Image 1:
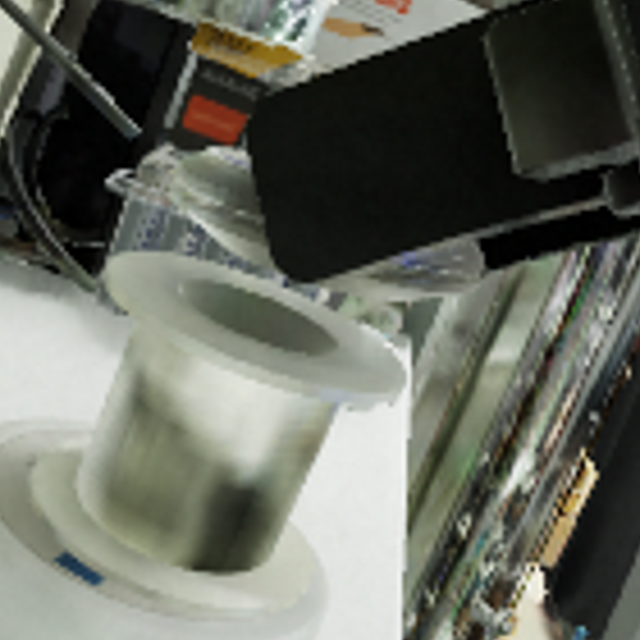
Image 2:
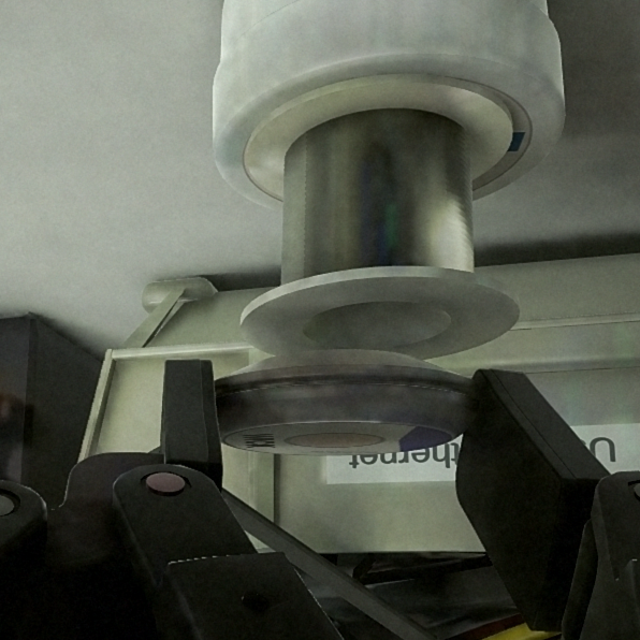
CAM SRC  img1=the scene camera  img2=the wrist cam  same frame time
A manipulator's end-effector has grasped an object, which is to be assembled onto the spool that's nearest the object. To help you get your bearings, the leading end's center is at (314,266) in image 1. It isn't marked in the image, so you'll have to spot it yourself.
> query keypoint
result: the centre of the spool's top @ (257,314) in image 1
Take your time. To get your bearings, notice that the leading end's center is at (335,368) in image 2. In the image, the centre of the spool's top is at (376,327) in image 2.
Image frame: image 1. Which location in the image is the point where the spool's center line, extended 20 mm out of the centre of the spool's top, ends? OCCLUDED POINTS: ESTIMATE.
(312,171)
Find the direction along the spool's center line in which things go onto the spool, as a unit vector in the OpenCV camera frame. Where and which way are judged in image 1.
[-0.38, 0.90, 0.23]
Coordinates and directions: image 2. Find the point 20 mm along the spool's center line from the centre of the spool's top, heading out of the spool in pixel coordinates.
(377,449)
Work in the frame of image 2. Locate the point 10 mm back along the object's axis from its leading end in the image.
(336,432)
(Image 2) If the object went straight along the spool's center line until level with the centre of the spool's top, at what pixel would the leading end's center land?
(335,321)
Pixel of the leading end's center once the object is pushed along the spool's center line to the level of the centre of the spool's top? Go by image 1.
(294,318)
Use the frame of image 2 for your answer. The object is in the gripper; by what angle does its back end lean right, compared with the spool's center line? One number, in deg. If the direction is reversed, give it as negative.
1
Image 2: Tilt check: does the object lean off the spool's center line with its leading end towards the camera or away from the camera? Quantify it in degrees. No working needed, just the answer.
towards, 4°
